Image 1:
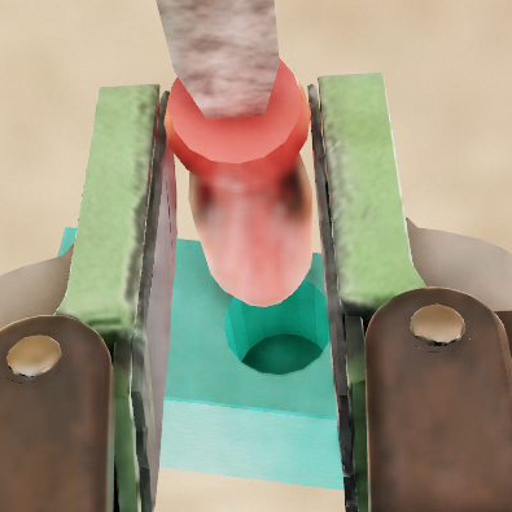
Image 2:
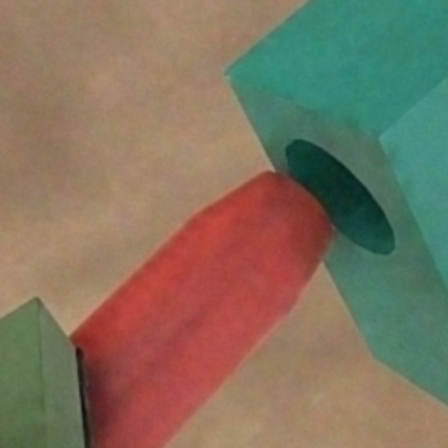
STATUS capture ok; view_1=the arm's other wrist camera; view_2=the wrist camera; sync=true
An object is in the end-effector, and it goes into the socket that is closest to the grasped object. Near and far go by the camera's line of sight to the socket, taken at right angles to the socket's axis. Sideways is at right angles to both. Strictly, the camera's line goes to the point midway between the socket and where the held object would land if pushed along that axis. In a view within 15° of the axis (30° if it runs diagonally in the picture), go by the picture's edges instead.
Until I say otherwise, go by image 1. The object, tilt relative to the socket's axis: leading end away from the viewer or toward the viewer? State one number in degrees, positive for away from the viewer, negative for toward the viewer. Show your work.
If it were straight, the object would be seen about 26° from end-on
It's seen about 17° from end-on
Its tail end leans 26 - 17 = 9° toward the viewer, so its leading end points away from the viewer
Answer: 9
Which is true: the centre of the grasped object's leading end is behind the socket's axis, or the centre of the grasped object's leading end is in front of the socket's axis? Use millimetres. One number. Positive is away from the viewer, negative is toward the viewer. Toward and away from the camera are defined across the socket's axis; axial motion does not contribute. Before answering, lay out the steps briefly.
Image 1: leading end at [262, 269], socket at [278, 322]
Image 2: leading end at [293, 208], socket at [338, 197]
Let g be the gap along the axis, d the offset away from image 1's camera, and s the offset to the right in image 1
s ≈ -1.3 mm
In image 1 it looks 8.5 mm out along the axis: 0.39 g + 0.92 d + 0.01 s = 8.5
In image 2 it looks 4.9 mm out along the axis: 0.94 g + 0.3 d - 0.15 s = 4.9
Solving: g = 2.4 mm, d = 8.2 mm
Answer: 8.2
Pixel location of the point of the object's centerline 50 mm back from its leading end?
[241, 146]
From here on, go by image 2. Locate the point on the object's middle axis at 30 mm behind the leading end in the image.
[123, 384]
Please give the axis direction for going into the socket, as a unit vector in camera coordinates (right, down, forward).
[0.76, -0.61, 0.22]
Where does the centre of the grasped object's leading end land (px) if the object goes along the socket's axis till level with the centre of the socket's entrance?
[307, 196]
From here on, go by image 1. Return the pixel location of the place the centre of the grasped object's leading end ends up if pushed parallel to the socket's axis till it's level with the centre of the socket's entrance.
[263, 276]
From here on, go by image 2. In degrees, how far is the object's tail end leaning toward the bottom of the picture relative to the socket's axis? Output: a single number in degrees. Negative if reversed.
4
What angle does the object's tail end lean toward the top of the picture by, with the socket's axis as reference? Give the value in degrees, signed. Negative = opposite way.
-4
